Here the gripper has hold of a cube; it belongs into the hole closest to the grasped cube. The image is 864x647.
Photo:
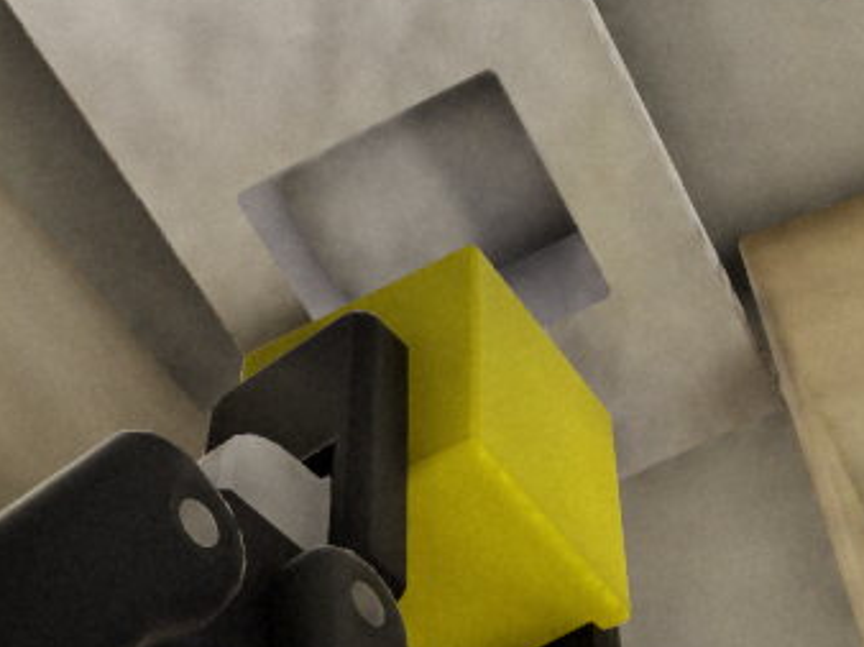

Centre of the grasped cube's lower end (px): (430, 384)
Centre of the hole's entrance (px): (428, 246)
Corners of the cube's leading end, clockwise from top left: (240, 353), (473, 237), (613, 414), (392, 512)
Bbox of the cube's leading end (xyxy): [240, 237, 613, 512]
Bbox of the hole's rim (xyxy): [232, 66, 613, 409]
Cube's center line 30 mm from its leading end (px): (426, 592)
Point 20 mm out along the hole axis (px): (438, 336)
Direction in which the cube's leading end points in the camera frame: [-0.01, -0.64, 0.77]
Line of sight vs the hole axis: 27°
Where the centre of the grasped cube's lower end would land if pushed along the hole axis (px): (426, 350)
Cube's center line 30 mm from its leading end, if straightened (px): (447, 547)
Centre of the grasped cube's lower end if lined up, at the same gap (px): (431, 277)
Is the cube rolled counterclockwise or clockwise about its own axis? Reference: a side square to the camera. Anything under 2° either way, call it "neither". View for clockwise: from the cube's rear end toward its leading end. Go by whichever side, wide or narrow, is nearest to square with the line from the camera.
Counterclockwise
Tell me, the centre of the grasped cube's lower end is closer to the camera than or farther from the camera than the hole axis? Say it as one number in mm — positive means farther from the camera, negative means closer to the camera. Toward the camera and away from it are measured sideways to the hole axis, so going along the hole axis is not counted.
+13.4
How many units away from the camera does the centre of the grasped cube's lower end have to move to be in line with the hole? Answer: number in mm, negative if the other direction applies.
-13.4
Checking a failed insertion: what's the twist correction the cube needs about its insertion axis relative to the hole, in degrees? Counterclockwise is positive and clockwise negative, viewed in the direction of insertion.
-6°
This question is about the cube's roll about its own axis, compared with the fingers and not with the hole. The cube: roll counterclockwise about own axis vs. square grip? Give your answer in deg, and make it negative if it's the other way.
-6
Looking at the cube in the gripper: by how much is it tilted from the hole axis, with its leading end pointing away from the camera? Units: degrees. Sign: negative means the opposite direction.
-11
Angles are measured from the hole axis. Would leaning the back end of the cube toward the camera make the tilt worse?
No
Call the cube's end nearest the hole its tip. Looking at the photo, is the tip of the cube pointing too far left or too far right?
It's pointing too far right.
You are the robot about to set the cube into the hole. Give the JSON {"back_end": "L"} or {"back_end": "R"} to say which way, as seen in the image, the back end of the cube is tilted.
{"back_end": "L"}
